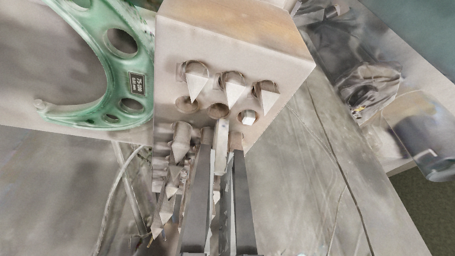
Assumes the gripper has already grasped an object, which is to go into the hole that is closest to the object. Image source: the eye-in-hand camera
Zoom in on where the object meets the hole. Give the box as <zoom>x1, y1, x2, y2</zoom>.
<zoom>180, 80, 280, 180</zoom>
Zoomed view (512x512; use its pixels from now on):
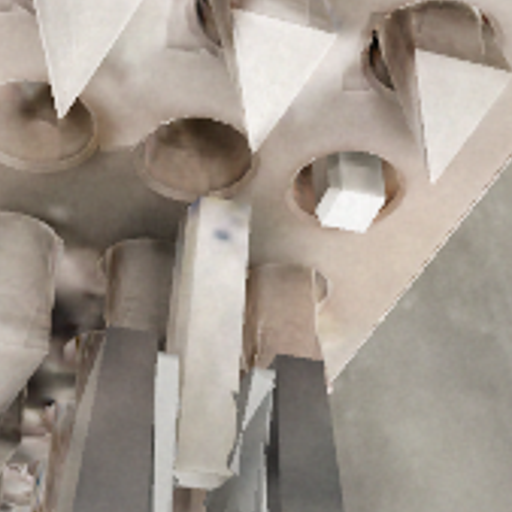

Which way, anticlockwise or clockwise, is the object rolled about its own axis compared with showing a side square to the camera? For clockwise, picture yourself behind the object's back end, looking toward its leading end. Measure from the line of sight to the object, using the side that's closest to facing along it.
clockwise

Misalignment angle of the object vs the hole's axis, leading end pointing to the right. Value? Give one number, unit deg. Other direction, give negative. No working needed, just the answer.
4

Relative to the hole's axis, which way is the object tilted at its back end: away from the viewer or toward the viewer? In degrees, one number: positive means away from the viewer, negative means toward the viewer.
10

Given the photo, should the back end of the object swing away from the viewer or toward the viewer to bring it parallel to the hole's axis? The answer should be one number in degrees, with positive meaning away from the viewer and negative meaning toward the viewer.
-10

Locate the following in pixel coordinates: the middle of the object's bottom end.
(213, 213)

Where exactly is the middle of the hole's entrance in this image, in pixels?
(196, 161)

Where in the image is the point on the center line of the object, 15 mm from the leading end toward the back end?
(201, 353)

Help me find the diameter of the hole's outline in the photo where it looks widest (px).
115

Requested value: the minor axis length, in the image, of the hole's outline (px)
77

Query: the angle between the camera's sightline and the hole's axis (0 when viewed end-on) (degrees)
48

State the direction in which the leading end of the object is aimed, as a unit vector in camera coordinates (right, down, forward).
[0.06, -0.89, 0.46]

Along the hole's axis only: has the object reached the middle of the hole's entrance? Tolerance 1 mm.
no

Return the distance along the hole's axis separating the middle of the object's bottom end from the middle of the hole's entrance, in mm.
6.9

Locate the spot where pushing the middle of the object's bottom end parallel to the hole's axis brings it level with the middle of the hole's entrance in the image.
(213, 161)

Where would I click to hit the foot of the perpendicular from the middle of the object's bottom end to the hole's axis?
(195, 212)

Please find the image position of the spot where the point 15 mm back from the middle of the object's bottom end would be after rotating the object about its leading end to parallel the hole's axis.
(212, 340)
